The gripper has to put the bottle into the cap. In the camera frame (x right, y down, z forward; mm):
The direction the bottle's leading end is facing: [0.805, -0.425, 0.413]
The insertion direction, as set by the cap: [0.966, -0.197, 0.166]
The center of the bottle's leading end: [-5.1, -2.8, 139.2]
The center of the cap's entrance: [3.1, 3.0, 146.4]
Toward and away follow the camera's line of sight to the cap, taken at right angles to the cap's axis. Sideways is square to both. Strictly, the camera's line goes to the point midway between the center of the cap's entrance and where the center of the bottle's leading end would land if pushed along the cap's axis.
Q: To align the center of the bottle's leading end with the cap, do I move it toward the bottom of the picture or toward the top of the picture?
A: down
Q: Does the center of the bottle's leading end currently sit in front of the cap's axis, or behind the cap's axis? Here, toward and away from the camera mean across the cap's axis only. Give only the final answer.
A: in front
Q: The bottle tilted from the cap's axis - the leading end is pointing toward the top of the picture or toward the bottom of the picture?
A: up
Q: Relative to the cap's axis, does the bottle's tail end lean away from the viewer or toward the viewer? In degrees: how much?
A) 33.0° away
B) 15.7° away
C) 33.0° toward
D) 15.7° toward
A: D
